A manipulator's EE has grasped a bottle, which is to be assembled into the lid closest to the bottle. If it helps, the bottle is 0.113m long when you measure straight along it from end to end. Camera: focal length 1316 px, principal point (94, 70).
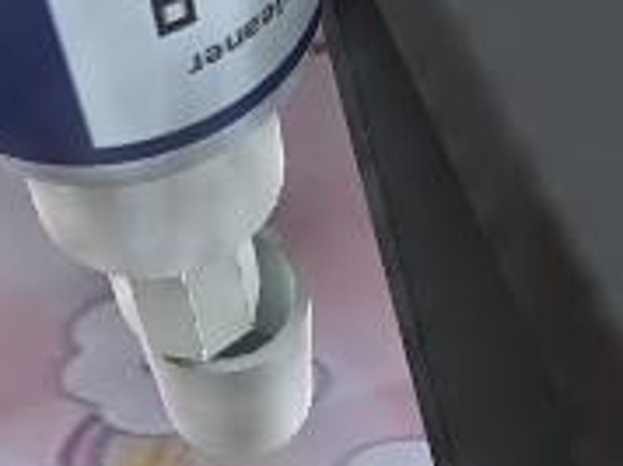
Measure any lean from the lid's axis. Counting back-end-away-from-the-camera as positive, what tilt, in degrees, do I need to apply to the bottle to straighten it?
-2 degrees

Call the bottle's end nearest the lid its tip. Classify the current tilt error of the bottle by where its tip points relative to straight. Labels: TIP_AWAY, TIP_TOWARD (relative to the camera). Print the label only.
TIP_TOWARD

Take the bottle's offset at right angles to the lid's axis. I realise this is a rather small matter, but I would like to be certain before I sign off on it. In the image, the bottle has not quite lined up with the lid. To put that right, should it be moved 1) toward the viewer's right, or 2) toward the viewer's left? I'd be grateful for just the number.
1

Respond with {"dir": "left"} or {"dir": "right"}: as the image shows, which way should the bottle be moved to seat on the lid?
{"dir": "right"}

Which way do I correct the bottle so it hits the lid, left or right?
right

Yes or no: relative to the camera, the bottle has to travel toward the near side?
No

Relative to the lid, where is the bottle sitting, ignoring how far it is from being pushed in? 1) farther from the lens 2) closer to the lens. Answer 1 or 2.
2
